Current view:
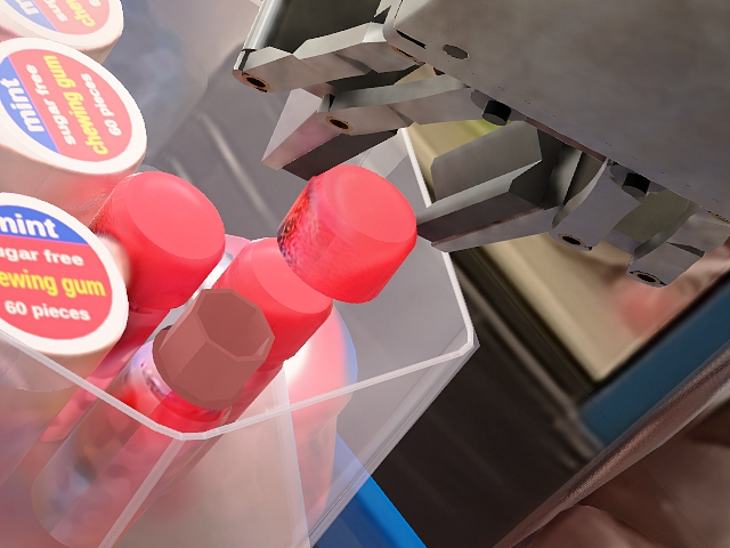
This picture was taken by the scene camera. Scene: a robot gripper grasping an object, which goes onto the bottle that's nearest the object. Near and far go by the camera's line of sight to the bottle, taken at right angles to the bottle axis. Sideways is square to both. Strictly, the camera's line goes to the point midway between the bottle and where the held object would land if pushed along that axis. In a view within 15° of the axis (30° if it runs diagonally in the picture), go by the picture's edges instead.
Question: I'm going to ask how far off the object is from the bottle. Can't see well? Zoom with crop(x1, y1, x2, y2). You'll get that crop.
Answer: crop(110, 190, 450, 530)
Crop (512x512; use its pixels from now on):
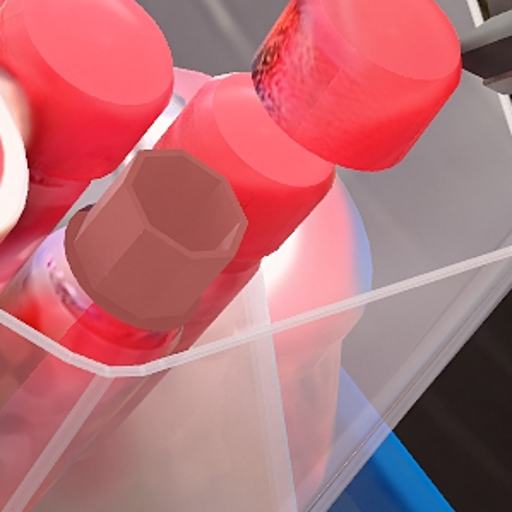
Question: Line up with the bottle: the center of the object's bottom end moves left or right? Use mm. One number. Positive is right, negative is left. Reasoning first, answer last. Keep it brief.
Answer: Bottom at (331, 103), bottle at (186, 202)
Gap along the axis ≈ 32.1 mm
Pushed straight on, it lands at (228, 222)
Its miss has a component of 44.1 px right
Scale that way ≈ 6.06 px/mm
Offset = 44.1 / 6.06 = 7.3 mm
Final answer: -7.3
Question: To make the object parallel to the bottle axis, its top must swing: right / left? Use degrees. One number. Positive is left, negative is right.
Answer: -4
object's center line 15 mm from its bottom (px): (377, 39)
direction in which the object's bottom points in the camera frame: [-0.49, 0.66, 0.57]
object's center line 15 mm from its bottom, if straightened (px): (382, 45)
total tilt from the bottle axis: 5 degrees
